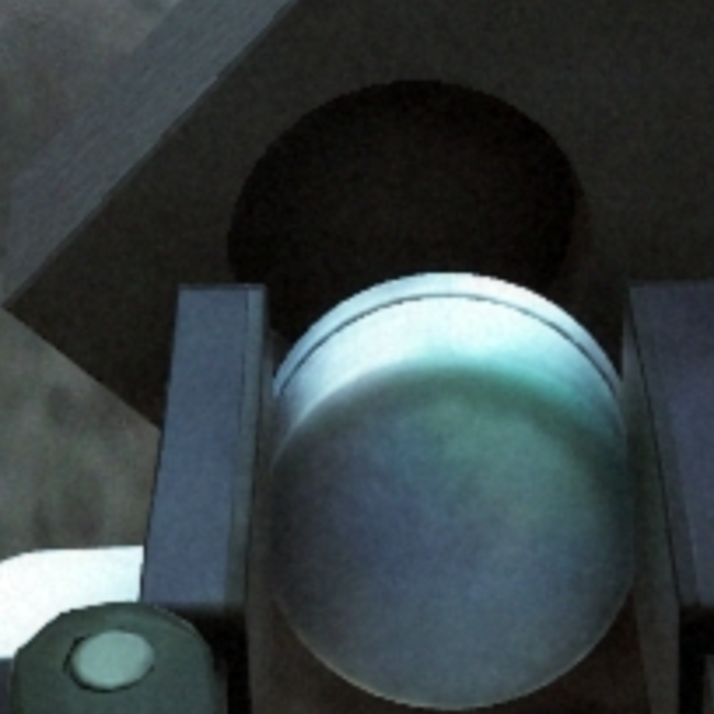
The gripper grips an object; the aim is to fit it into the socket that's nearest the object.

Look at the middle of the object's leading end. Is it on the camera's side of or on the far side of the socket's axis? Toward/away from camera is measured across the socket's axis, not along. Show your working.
Leading end at (446, 452), socket at (411, 254)
Gap along the axis ≈ 14.1 mm
Pushed straight in, it lands at (424, 372)
Its miss has a component of 117.2 px away from the camera
Scale that way ≈ 11.22 px/mm
Offset = 117.2 / 11.22 = 10.4 mm
So: Far side
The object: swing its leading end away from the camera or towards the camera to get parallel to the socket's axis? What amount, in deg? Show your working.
Leading end at (446, 452)
10 mm back along its center line: (452, 503)
If it were straight, that would be at (464, 516)
The difference has a component of 15.0 px towards the camera
At about 12.17 px/mm, that's 15.0 / 12.17 = 1.2 mm
Its rear end leans asin(1.2 / 10) = 7° that way, so its leading end points away from the camera
So: 7° towards
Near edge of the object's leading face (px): (398, 277)
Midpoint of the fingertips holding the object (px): (448, 388)
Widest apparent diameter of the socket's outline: 367 px
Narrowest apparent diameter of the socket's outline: 336 px
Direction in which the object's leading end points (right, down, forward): [0.00, -0.21, 0.98]
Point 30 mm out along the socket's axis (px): (461, 424)
